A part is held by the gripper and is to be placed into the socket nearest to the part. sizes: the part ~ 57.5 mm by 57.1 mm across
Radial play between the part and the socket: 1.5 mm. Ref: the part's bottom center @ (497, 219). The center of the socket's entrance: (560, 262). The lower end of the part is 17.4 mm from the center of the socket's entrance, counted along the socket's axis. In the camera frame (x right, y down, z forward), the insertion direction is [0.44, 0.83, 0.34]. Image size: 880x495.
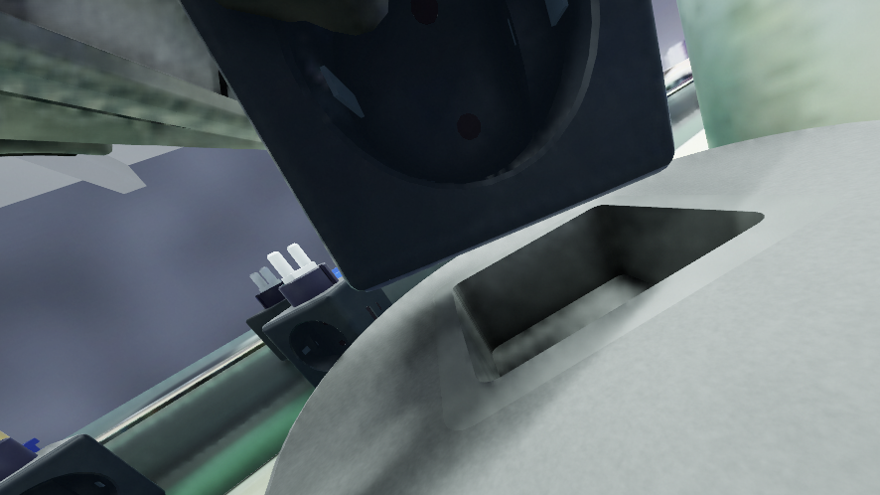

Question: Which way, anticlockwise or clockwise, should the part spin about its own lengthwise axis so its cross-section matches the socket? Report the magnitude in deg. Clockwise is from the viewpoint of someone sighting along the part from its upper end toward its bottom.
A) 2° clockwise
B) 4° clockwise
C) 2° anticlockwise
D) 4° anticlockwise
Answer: D
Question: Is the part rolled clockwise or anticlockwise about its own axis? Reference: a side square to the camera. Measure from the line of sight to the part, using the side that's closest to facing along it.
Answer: anticlockwise
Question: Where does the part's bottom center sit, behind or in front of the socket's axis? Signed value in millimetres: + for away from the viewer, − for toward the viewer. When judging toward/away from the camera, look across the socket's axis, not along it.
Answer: -1
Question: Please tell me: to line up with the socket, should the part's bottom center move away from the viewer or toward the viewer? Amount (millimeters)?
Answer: away, 1 mm
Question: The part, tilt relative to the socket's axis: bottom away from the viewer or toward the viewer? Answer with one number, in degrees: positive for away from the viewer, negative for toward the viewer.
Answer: -1
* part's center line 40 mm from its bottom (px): (426, 31)
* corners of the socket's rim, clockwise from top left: (450, 287), (597, 204), (776, 212), (477, 390)
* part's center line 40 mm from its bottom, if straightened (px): (407, 38)
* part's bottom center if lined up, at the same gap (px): (533, 201)
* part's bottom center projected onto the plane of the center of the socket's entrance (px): (527, 279)
